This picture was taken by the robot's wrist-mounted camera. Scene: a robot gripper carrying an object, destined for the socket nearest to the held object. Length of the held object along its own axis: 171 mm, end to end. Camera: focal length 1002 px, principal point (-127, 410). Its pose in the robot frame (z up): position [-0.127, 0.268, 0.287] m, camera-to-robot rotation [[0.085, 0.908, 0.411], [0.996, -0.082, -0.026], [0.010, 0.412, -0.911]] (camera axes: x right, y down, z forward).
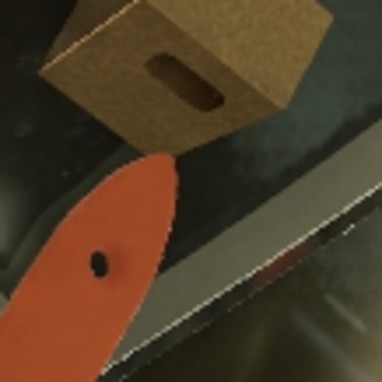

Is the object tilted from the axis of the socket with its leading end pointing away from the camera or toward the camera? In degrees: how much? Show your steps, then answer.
If it were straight, the object would be seen about 62° from end-on
It's seen about 64° from end-on
Its rear end leans 64 - 62 = 2° away from the camera, so its leading end points toward the camera
Answer: 2 degrees toward
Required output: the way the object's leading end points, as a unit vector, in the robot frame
[-0.68, 0.59, -0.43]
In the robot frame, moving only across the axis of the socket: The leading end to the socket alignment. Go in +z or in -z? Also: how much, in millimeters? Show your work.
Move right ≈ -3.6 mm, along [0.46, 0.83, 0.32]
Move away from the camera ≈ 1.9 mm, along [0.57, -0.01, -0.82]
z: -3.6 × 0.32 + 1.9 × -0.82 = -2.7 mm
Answer: 2.7 mm -z
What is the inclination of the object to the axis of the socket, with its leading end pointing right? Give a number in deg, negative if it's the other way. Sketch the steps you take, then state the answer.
Leading end at (163, 157)
30 mm back along its center line: (88, 281)
If it were straight, that would be at (95, 282)
The difference has a component of 6.4 px left
At about 5.07 px/mm, that's 6.4 / 5.07 = 1.3 mm
Its rear end leans asin(1.3 / 30) = 2° that way, so its leading end points right
Answer: 2
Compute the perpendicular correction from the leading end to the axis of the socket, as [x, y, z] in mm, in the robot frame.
[-0.6, -3.0, -2.7]
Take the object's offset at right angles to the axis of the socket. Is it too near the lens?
Yes
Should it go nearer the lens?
No
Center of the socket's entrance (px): (184, 83)
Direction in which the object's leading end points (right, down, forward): [0.53, -0.84, 0.10]
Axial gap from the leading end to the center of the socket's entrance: 17.9 mm
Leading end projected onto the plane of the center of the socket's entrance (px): (203, 86)
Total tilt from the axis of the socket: 3 degrees
